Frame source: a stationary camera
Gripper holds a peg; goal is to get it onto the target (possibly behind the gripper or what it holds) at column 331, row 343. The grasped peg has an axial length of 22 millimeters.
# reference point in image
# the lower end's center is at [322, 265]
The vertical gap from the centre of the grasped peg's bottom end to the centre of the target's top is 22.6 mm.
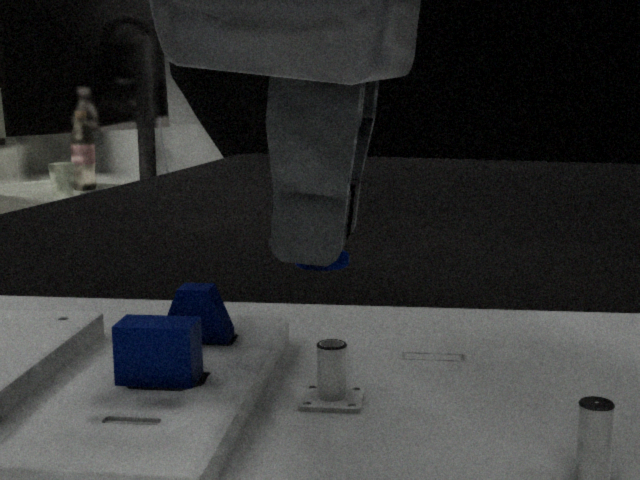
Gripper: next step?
Move the peg 0.002 m to the right and 0.002 m further from the camera. Then slide it straight on.
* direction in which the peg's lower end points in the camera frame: [0.00, 0.98, 0.19]
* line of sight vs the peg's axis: 78°
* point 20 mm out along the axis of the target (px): [331, 273]
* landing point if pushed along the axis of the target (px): [322, 345]
